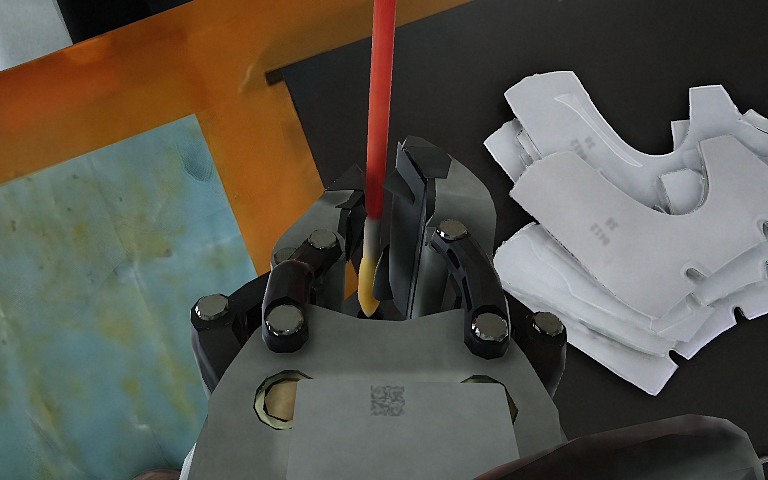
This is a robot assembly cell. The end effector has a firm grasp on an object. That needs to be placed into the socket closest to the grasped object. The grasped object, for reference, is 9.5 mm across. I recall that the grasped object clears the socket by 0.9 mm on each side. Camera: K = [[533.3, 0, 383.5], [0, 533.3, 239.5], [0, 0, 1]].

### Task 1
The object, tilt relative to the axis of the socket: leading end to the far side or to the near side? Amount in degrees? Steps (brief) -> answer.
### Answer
If it were straight, the object would be seen about 40° from end-on
It's seen about 48° from end-on
Its rear end leans 48 - 40 = 8° to the far side, so its leading end points to the near side
=> Near side, 8 deg
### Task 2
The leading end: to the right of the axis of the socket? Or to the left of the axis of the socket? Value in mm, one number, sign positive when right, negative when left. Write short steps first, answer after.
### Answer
Leading end at (368, 317), socket at (370, 315)
Gap along the axis ≈ 0.8 mm
Pushed straight in, it lands at (368, 318)
Its miss has a component of 2.4 px left
Scale that way ≈ 2.41 px/mm
Offset = 2.4 / 2.41 = 1.0 mm
=> -1.0
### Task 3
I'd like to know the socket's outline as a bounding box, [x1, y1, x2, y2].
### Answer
[357, 305, 384, 326]
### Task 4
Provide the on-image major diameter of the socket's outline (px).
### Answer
27 px
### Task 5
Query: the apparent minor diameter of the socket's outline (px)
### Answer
21 px
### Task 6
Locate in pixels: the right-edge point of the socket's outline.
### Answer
(384, 312)
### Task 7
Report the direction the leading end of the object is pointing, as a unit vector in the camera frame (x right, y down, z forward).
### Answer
[-0.06, 0.83, 0.55]
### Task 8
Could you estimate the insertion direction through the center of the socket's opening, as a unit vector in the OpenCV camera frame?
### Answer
[0.13, 0.73, 0.67]
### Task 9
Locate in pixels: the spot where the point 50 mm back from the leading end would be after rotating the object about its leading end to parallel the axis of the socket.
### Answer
(347, 226)
